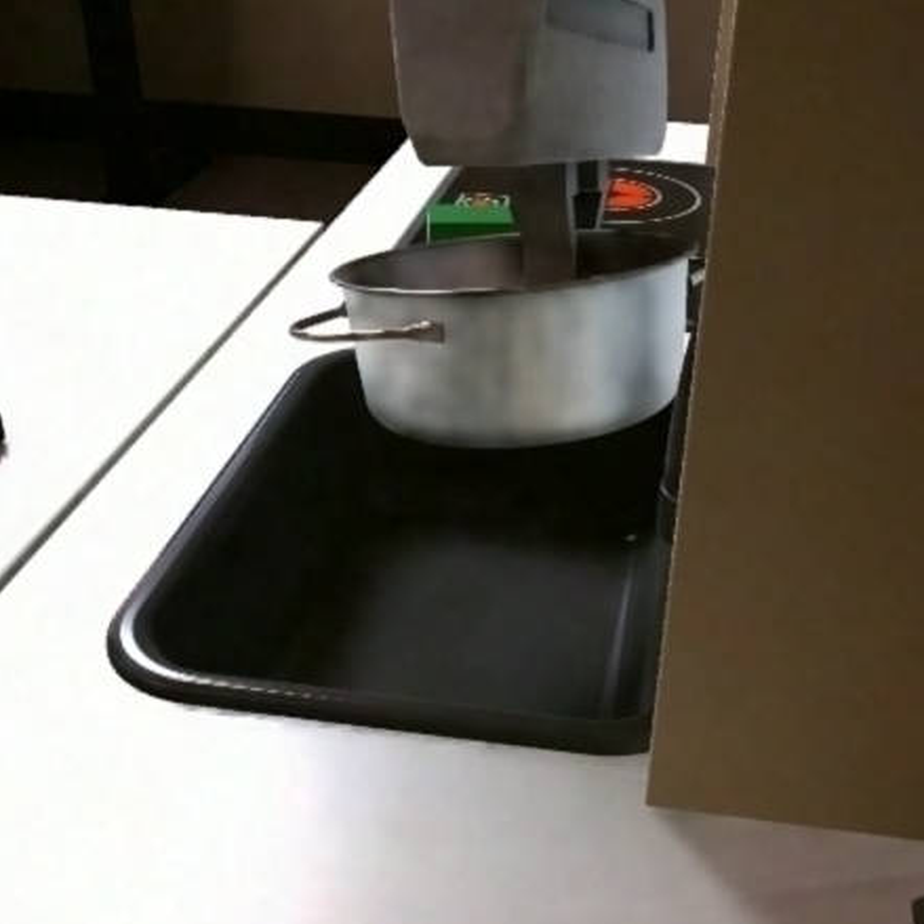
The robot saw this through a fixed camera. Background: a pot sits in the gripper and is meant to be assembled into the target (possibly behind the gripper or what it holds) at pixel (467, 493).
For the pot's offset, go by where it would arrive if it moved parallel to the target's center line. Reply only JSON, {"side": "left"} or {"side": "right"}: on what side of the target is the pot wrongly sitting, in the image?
{"side": "right"}
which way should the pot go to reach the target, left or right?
left
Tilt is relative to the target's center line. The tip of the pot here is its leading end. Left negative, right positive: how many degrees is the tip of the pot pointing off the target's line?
6°
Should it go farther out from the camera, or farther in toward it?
Farther in toward the camera, 11.3 mm.
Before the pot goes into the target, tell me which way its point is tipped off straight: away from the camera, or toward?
Toward
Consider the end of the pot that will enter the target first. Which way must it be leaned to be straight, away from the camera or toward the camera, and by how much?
Away from the camera, 11°
